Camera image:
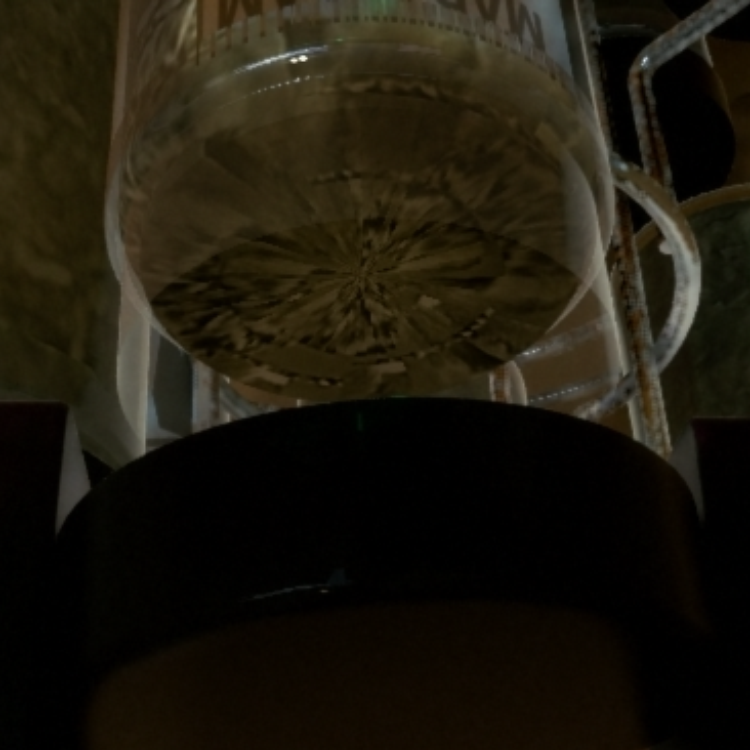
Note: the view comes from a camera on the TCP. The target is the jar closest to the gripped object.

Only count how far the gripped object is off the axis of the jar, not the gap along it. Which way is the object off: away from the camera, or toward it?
toward

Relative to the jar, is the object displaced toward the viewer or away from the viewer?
Toward the viewer

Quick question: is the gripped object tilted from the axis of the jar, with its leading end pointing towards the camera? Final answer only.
Yes

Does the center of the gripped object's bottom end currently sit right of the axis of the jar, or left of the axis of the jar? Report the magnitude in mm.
0.2 mm left

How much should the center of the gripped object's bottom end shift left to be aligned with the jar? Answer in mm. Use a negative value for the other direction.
-0.2

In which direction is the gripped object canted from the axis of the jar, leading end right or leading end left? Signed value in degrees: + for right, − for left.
-0.6
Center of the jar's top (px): [363, 275]
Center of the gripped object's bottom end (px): [378, 559]
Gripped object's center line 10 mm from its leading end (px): [388, 692]
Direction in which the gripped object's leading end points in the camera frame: [-0.07, -0.89, 0.46]
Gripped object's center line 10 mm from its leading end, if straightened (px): [386, 688]
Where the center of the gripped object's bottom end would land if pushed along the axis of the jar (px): [360, 258]
